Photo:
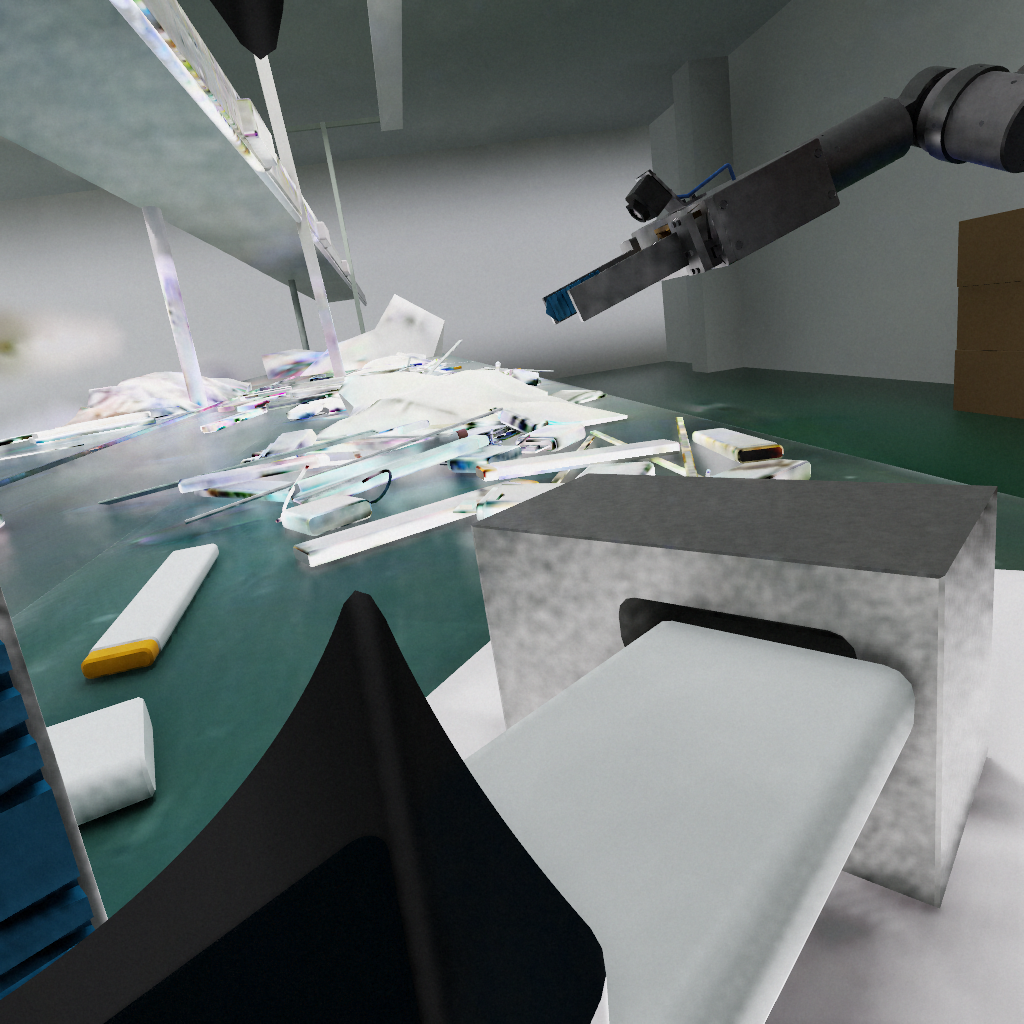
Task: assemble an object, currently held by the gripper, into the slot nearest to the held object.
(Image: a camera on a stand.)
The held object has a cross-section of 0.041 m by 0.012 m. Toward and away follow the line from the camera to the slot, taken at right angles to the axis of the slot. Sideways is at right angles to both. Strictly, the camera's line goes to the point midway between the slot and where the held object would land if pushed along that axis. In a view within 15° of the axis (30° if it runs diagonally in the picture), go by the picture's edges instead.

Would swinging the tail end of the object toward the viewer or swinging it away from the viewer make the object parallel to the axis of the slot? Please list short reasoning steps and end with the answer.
Leading end at (767, 675)
50 mm back along its center line: (586, 865)
If it were straight, that would be at (586, 888)
The difference has a component of 14.3 px toward the viewer
At about 5.26 px/mm, that's 14.3 / 5.26 = 2.7 mm
Its tail end leans asin(2.7 / 50) = 3° that way, so its leading end points away from the viewer
Answer: away

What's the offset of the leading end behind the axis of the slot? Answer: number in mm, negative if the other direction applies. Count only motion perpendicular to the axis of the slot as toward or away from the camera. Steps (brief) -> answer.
Leading end at (767, 675), slot at (724, 647)
Gap along the axis ≈ 3.4 mm
Pushed straight in, it lands at (775, 665)
Its miss has a component of 20.0 px toward the viewer
Scale that way ≈ 4.84 px/mm
Offset = 20.0 / 4.84 = 4.1 mm
Answer: -4.1

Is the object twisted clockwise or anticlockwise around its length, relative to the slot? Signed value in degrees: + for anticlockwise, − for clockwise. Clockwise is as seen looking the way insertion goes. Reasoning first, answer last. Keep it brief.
Across its leading end, its midline runs from (653, 647) to (914, 711)
Matched to the slot, that would run from (653, 650) to (914, 707)
So it's rolled about 1° clockwise
Answer: -1

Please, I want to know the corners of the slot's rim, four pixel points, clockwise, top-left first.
(616, 594), (857, 635), (859, 713), (623, 656)

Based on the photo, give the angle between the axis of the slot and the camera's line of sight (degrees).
37

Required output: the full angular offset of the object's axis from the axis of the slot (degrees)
4
